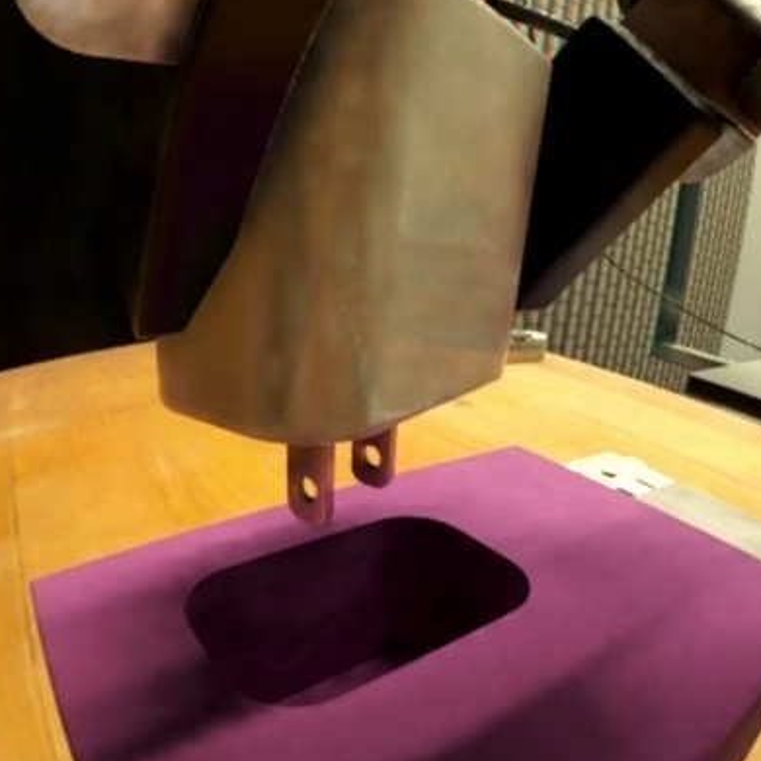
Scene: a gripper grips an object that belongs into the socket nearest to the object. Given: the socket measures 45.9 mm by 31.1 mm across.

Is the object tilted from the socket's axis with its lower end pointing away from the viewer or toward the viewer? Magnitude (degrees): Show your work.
Lower end at (342, 501)
50 mm back along its center line: (375, 86)
If it were straight, that would be at (364, 88)
The difference has a component of 3.4 px toward the viewer
At about 2.16 px/mm, that's 3.4 / 2.16 = 1.6 mm
Its top leans asin(1.6 / 50) = 2° that way, so its lower end points away from the viewer
So: 2 degrees away
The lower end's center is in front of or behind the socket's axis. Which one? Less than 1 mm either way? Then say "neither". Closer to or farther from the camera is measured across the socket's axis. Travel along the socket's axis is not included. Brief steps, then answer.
Lower end at (342, 501), socket at (361, 589)
Gap along the axis ≈ 12.2 mm
Pushed straight in, it lands at (343, 581)
Its miss has a component of 8.6 px away from the viewer
Scale that way ≈ 4.1 px/mm
Offset = 8.6 / 4.1 = 2.1 mm
So: Behind
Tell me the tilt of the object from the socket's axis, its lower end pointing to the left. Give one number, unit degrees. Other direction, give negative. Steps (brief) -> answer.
Lower end at (342, 501)
50 mm back along its center line: (375, 86)
If it were straight, that would be at (364, 88)
The difference has a component of 11.4 px to the right
At about 9.38 px/mm, that's 11.4 / 9.38 = 1.2 mm
Its top leans asin(1.2 / 50) = 1° that way, so its lower end points to the left
So: 1
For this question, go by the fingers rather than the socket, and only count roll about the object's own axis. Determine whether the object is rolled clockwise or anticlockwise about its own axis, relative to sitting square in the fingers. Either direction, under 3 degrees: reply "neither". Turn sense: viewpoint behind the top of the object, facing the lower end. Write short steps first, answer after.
Across its lower end, its midline runs from (324, 494) to (361, 508)
Square in the fingers, that would run from (330, 492) to (355, 511)
So it's rolled about 20° anticlockwise
So: Anticlockwise
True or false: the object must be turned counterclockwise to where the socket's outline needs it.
False
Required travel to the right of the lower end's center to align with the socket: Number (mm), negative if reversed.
2.4
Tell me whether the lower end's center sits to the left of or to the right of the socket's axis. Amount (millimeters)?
2.4 mm left
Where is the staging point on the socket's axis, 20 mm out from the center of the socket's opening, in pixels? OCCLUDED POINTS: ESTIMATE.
(362, 449)
